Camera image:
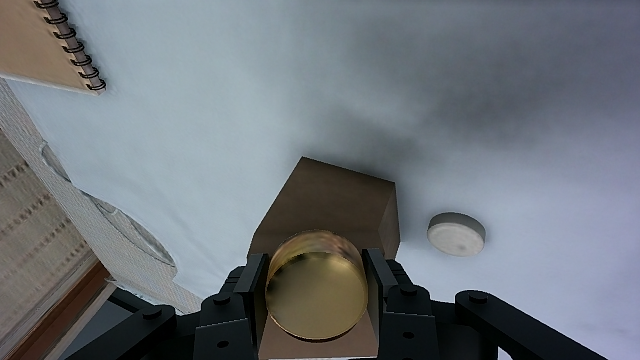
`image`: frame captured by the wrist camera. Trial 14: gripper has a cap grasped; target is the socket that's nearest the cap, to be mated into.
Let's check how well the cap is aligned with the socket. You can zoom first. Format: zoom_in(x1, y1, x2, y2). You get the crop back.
zoom_in(210, 100, 470, 360)
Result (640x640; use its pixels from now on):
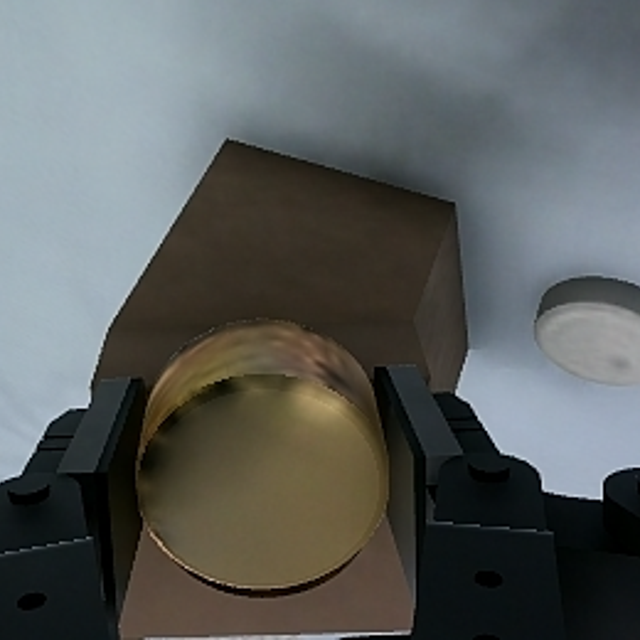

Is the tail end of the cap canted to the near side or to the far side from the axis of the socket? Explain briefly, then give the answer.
If it were straight, the cap would be seen about 36° from end-on
It's seen about 33° from end-on
Its tail end leans 36 - 33 = 3° to the near side, so its leading end points to the far side
So: Near side

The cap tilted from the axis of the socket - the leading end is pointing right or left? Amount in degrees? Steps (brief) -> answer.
Leading end at [261, 422]
10 mm back along its center line: [262, 457]
If it were straight, that would be at [261, 459]
The difference has a component of 0.9 px right
At about 6.09 px/mm, that's 0.9 / 6.09 = 0.1 mm
Its tail end leans asin(0.1 / 10) = 1° that way, so its leading end points left
So: 1° left

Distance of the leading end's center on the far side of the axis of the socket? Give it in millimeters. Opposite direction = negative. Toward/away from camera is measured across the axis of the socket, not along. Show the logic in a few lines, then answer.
Leading end at [261, 422], socket at [263, 515]
Gap along the axis ≈ 5.5 mm
Pushed straight in, it lands at [261, 404]
Its miss has a component of 110.9 px to the near side
Scale that way ≈ 4.4 px/mm
Offset = 110.9 / 4.4 = 25.2 mm
So: -25.2
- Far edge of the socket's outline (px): [263, 597]
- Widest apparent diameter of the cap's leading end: 232 px
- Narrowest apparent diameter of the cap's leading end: 200 px
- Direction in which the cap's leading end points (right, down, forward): [-0.02, -0.33, 0.94]
